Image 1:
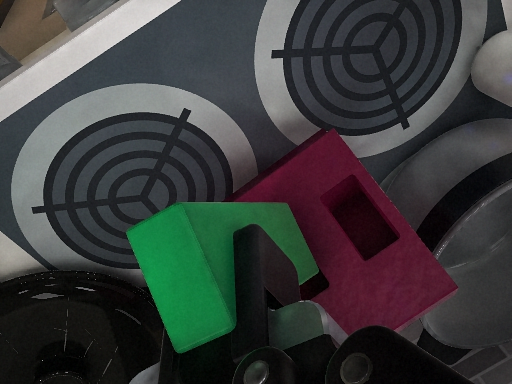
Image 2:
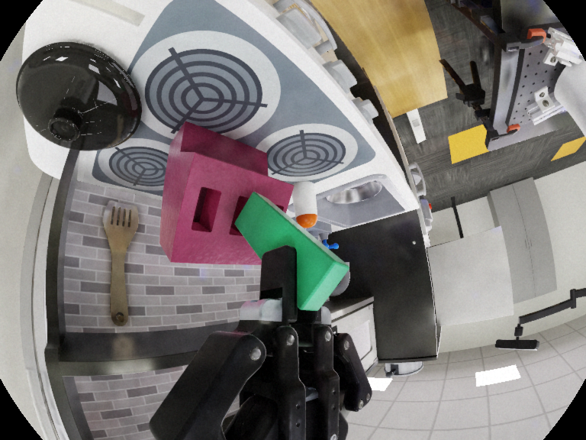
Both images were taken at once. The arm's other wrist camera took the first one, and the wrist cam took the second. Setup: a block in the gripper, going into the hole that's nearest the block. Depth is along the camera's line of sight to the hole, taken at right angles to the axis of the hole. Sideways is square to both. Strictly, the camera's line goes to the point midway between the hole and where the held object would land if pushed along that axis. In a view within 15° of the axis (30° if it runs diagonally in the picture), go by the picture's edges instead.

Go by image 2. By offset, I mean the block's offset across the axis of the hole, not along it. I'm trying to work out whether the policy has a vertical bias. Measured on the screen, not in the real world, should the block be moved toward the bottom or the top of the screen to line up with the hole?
Bottom
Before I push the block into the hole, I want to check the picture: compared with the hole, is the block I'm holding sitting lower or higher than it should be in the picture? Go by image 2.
higher
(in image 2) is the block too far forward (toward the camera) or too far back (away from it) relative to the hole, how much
too far back, 1.8 mm
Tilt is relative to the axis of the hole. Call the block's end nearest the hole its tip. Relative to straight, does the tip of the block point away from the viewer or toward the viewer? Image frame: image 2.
away
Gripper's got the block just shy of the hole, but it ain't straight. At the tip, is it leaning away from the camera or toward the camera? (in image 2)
Away
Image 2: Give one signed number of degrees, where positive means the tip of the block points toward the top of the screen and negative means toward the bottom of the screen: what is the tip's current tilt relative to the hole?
13
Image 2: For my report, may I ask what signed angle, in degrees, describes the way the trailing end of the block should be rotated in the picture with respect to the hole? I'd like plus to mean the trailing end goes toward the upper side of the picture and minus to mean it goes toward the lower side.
+13°
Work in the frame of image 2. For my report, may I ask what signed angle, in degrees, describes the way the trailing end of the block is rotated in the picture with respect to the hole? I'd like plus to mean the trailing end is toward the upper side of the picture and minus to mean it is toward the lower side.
-13°
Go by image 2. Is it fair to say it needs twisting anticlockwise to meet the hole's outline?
Yes
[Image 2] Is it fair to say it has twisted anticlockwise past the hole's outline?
No
